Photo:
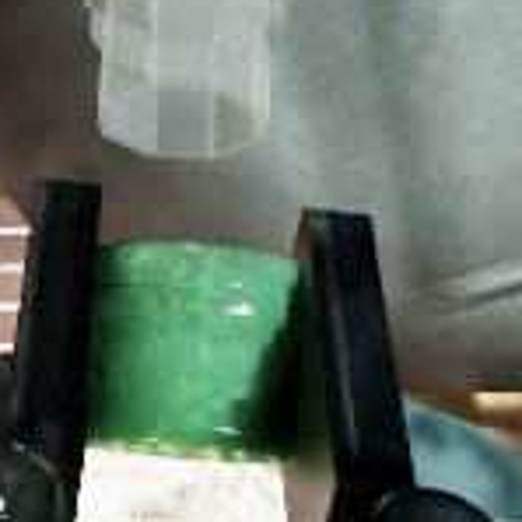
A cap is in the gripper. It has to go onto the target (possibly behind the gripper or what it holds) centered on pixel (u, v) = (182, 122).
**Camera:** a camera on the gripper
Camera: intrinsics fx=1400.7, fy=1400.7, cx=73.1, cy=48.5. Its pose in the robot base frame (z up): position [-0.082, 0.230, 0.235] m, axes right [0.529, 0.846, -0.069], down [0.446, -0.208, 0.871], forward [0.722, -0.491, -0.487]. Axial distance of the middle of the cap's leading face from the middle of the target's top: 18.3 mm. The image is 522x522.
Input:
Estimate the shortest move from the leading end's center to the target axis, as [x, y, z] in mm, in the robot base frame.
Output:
[1.2, -2.5, 0.0]

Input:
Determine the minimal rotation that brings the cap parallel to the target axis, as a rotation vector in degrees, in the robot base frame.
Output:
[-6, -8, 0]

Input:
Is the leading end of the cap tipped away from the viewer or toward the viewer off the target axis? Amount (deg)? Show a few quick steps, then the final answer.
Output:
Leading end at (192, 265)
10 mm back along its center line: (187, 358)
If it were straight, that would be at (189, 354)
The difference has a component of 5.0 px away from the viewer
At about 2.84 px/mm, that's 5.0 / 2.84 = 1.8 mm
Its back end leans asin(1.8 / 10) = 10° that way, so its leading end points toward the viewer
Answer: Toward, 10°

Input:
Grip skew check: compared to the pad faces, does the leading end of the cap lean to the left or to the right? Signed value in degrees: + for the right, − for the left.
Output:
-1

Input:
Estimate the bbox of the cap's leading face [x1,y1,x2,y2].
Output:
[77, 240, 309, 286]

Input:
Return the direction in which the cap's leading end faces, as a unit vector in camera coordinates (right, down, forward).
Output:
[0.08, -0.94, 0.32]

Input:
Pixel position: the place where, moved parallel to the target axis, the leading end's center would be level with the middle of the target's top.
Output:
(196, 114)
